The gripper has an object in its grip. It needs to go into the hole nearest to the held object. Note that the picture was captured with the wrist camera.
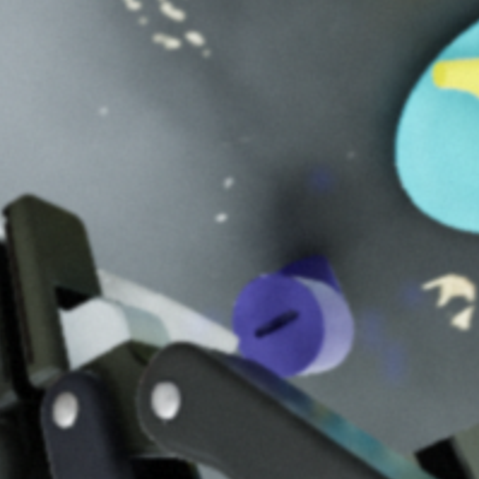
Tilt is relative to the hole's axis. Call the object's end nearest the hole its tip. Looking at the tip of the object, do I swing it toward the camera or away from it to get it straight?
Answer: Away
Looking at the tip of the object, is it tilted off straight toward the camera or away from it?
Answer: Toward
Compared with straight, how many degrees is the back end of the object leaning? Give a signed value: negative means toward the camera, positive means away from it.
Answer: +6°
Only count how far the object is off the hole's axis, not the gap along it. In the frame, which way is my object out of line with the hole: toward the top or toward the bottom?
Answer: bottom
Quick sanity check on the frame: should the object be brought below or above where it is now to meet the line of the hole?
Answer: Above
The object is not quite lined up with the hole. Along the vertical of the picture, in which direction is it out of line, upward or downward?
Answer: Downward
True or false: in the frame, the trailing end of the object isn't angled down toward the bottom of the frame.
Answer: True
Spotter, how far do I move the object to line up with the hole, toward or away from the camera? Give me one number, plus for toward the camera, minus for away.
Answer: +10.1 mm
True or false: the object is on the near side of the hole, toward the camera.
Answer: False
